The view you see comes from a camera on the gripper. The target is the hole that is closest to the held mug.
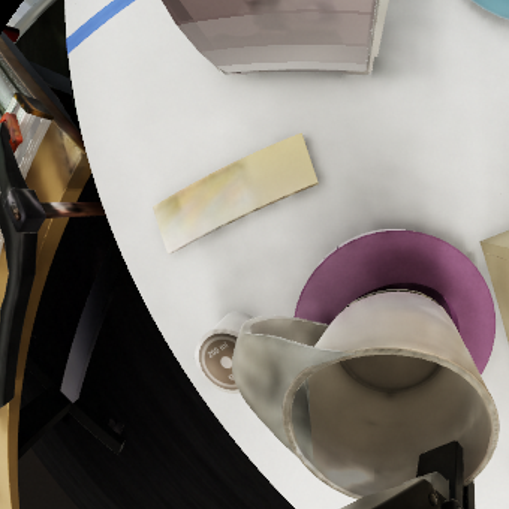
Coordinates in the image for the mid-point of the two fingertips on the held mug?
(446, 457)

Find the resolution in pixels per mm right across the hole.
1.5

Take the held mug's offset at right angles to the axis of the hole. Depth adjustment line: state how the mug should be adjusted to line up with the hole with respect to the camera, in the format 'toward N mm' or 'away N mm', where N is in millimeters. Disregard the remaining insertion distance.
away 2 mm

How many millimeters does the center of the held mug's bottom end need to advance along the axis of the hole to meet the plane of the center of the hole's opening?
Can't tell exactly from this far: about 0 to 21 mm. A closer look would settle it.

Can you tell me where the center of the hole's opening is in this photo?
(398, 336)

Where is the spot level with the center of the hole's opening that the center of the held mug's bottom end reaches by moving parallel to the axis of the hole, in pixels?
(389, 337)

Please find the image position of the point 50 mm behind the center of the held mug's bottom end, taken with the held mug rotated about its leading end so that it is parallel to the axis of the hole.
(402, 375)

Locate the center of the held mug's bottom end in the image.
(391, 342)

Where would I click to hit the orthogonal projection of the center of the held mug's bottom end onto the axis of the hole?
(400, 342)

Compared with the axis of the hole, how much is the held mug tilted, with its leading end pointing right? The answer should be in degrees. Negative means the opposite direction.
6

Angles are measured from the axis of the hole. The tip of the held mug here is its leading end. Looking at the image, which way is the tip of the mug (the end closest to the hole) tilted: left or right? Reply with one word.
right

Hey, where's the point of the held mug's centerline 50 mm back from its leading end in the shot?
(391, 375)
